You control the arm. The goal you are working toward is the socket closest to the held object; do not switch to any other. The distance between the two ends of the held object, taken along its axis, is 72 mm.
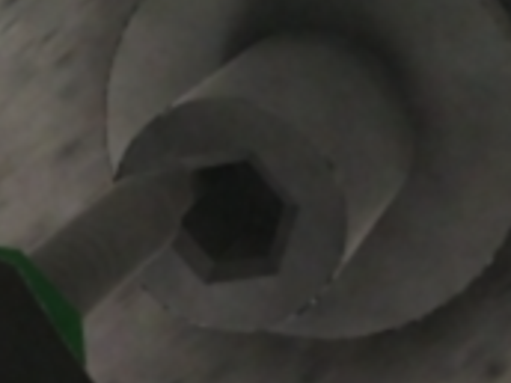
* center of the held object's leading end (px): (177, 183)
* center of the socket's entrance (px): (226, 216)
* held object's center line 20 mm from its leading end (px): (70, 274)
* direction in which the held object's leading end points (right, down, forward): [0.48, -0.35, 0.80]
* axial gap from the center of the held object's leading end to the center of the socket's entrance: 4.2 mm
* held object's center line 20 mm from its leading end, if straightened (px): (107, 244)
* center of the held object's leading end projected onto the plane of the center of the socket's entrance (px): (190, 171)
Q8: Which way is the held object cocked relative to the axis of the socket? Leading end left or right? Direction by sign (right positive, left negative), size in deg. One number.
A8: 9
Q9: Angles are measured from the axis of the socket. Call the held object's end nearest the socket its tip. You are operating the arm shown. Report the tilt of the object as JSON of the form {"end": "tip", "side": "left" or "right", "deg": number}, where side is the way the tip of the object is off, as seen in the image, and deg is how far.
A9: {"end": "tip", "side": "right", "deg": 9}
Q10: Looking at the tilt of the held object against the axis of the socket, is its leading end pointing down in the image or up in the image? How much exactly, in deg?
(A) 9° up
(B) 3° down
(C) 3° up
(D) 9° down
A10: A
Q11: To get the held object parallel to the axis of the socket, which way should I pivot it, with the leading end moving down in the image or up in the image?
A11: down
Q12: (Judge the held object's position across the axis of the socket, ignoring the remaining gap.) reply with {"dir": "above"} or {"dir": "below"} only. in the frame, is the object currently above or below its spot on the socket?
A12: {"dir": "above"}
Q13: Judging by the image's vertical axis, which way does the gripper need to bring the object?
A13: Down
